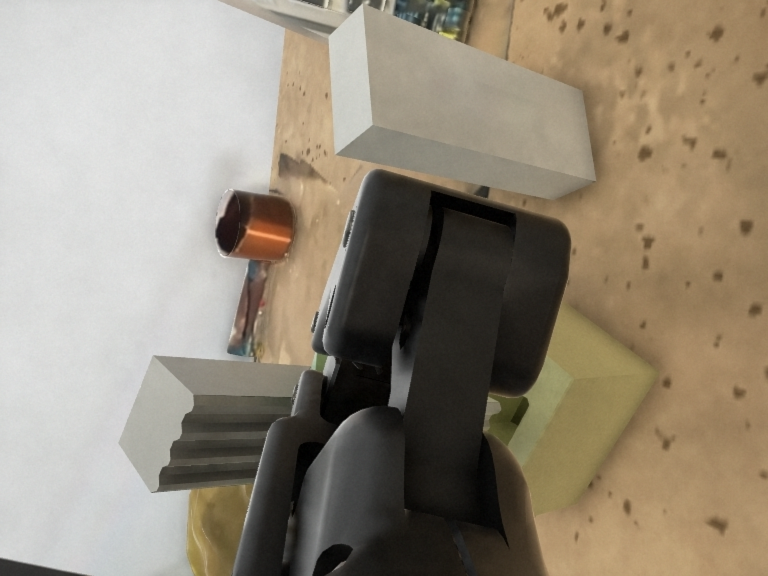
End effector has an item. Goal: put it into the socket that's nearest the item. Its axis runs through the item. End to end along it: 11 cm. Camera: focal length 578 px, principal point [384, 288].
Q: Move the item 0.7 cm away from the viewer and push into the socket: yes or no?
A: No. That move goes the wrong way. Swing the item's rear end 4° toward the bottom of the picture and 8° away from the viewer, pivoting on its leading end. Shift the item 0.7 cm toward the viewer. Then slide it straight in.
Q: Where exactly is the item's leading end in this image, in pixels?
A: [453, 421]
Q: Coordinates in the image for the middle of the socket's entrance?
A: [483, 417]
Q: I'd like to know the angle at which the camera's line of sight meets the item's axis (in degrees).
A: 40
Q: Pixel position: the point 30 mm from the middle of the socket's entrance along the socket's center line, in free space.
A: [419, 425]
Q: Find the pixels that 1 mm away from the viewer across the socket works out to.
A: 2.0
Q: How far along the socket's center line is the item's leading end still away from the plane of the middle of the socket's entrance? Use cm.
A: 0.8 cm
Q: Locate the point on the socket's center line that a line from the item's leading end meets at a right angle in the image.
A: [467, 419]
